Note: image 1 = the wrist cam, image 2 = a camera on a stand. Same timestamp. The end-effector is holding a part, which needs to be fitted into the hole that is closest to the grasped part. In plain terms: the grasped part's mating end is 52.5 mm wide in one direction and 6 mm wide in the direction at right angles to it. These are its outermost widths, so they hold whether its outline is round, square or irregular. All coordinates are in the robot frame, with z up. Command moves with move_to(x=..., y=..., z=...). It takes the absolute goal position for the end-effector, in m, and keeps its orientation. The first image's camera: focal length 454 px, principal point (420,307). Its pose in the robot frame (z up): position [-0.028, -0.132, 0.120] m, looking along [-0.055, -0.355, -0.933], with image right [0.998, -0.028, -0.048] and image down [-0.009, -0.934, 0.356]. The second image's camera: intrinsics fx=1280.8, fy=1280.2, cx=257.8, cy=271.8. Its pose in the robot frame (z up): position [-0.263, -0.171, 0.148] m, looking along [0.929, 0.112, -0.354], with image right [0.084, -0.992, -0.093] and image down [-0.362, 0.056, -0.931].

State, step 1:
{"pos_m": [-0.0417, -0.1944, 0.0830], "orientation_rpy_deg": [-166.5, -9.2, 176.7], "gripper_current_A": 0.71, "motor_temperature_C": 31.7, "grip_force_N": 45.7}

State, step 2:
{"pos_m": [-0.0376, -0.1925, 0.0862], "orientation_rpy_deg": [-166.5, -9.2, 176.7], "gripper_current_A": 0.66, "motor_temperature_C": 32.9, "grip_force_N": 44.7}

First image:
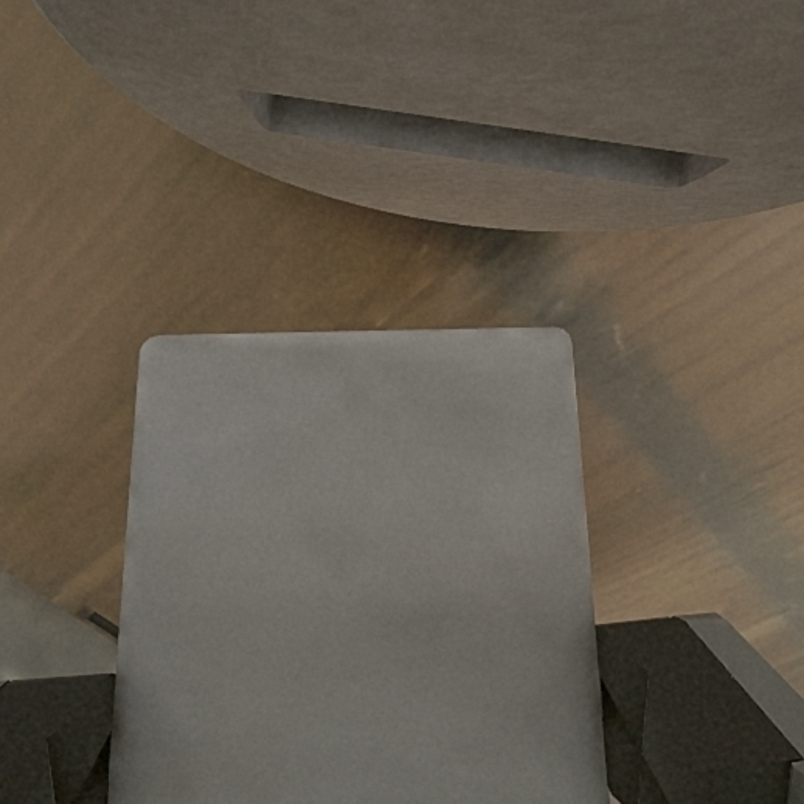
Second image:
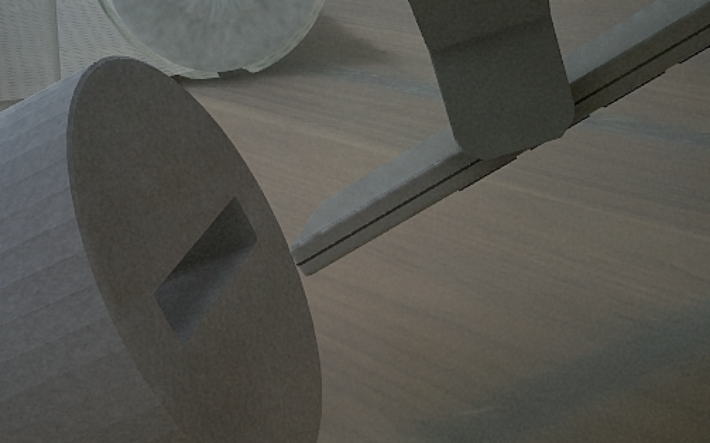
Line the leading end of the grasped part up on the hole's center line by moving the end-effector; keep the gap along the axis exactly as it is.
move_to(x=-0.0275, y=-0.1938, z=0.0870)
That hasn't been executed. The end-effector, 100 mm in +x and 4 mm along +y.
move_to(x=0.0624, y=-0.1885, z=0.0862)
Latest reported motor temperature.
32.9 C
